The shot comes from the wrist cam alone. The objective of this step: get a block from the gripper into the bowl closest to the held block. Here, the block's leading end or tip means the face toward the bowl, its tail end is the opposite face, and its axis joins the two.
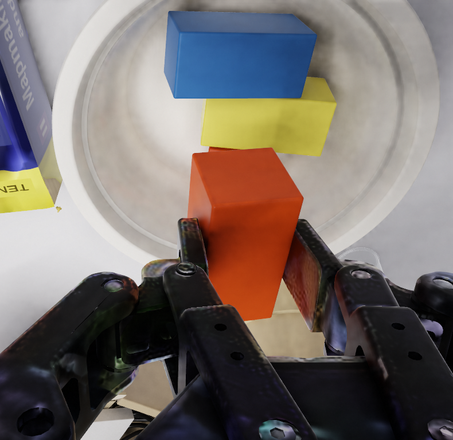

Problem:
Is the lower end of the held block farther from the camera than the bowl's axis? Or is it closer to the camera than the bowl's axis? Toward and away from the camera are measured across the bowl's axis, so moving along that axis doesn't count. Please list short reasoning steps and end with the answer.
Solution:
Leading end at (223, 214), bowl at (240, 148)
Gap along the axis ≈ 31.4 mm
Pushed straight in, it lands at (218, 170)
Its miss has a component of 17.9 px farther from the camera
Scale that way ≈ 2.02 px/mm
Offset = 17.9 / 2.02 = 8.9 mm
Final answer: farther
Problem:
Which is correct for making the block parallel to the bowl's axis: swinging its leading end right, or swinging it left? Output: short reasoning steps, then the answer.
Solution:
Leading end at (223, 214)
20 mm back along its center line: (238, 250)
If it were straight, that would be at (227, 249)
The difference has a component of 10.0 px right
At about 2.89 px/mm, that's 10.0 / 2.89 = 3.5 mm
Its tail end leans asin(3.5 / 20) = 10° that way, so its leading end points left
Final answer: right
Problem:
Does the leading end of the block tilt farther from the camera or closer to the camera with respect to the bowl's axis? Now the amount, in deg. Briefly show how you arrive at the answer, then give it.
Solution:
Leading end at (223, 214)
20 mm back along its center line: (238, 250)
If it were straight, that would be at (227, 249)
The difference has a component of 4.2 px farther from the camera
At about 2.15 px/mm, that's 4.2 / 2.15 = 2.0 mm
Its tail end leans asin(2.0 / 20) = 6° that way, so its leading end points closer to the camera
Final answer: closer, 6°
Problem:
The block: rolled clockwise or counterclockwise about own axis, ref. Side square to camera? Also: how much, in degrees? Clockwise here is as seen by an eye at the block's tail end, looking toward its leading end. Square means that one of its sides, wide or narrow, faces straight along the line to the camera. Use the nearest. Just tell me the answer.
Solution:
clockwise, 23°
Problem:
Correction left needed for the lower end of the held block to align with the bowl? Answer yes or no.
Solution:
no
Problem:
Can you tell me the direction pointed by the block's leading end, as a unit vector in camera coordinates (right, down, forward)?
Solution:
[-0.16, -0.65, 0.74]
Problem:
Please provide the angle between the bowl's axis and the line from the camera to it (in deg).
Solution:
30°
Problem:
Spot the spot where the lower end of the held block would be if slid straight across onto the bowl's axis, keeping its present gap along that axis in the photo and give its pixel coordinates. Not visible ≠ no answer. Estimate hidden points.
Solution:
(249, 190)
